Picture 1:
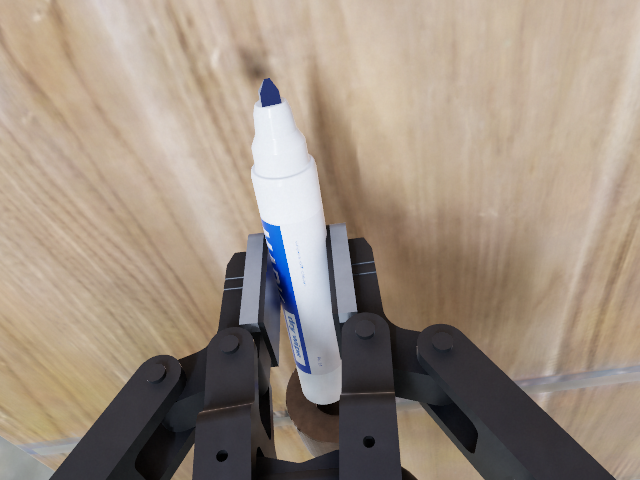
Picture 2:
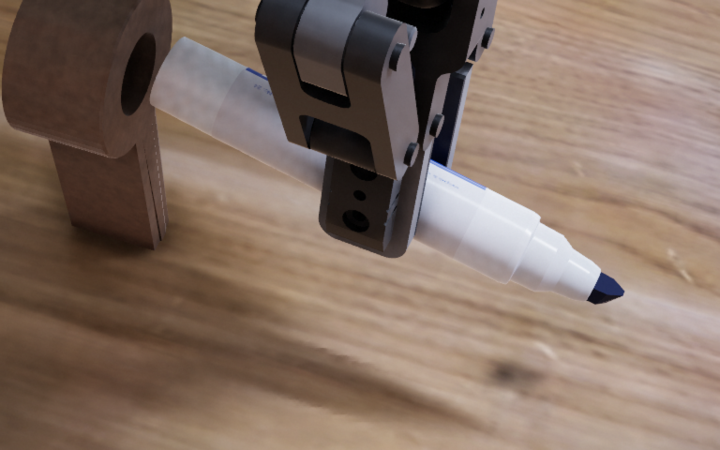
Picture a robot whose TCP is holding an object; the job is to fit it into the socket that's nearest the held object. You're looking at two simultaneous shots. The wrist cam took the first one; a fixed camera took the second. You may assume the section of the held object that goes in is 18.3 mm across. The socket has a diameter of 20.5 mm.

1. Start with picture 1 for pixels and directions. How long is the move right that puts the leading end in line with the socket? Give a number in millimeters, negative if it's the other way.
3.7
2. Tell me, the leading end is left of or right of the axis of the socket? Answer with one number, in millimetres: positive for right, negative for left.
-3.7
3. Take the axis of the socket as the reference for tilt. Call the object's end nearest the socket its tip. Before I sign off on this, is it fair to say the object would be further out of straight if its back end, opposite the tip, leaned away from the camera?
Yes
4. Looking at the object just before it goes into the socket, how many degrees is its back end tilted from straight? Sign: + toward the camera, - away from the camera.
-10°
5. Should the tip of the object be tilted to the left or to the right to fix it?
The tip should be tilted to the right.
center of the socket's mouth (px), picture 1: [337, 390]
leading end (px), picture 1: [325, 385]
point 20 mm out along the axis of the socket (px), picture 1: [328, 364]
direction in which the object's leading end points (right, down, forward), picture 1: [0.13, 0.81, 0.57]
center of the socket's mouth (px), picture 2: [138, 74]
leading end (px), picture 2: [167, 70]
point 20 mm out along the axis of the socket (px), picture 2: [217, 96]
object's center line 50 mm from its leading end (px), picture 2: [354, 165]
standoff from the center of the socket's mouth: 5.9 mm
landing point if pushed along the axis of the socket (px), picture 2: [144, 64]
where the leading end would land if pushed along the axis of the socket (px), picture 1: [328, 392]
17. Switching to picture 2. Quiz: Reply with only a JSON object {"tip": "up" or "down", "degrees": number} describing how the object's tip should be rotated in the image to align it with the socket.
{"tip": "down", "degrees": 11}
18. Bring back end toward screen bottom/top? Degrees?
Toward screen top, 11°
